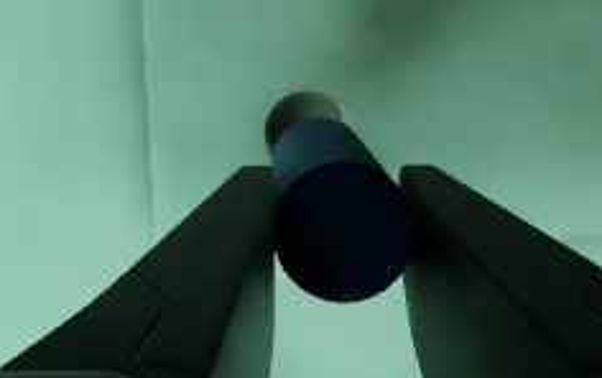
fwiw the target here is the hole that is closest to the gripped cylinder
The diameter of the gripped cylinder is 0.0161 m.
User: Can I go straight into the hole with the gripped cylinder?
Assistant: Not yet. Swing the gripped cylinder's back end 2° to the right and 5° toward the bottom of the picture, pivoting on its leading end. Then push it straight in.

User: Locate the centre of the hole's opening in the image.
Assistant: (308, 132)

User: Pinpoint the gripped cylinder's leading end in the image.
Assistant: (319, 164)

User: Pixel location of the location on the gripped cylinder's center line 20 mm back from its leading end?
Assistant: (326, 186)

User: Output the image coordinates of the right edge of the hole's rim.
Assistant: (350, 132)

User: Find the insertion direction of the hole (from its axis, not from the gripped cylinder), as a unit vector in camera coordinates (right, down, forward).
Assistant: [-0.03, -0.11, 0.99]

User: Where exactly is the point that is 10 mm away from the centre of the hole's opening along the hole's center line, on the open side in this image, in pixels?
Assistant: (312, 144)

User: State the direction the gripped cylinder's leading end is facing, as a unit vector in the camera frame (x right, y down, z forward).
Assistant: [0.01, -0.02, 1.00]

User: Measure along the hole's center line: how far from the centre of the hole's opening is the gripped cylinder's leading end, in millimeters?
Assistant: Can't tell exactly when looking along the axis: roughly 15 to 33 mm. A side view would help.

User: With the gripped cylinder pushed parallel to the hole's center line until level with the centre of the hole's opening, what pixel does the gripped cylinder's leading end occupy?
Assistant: (307, 133)

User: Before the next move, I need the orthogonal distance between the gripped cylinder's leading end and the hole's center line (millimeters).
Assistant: 0.2 mm
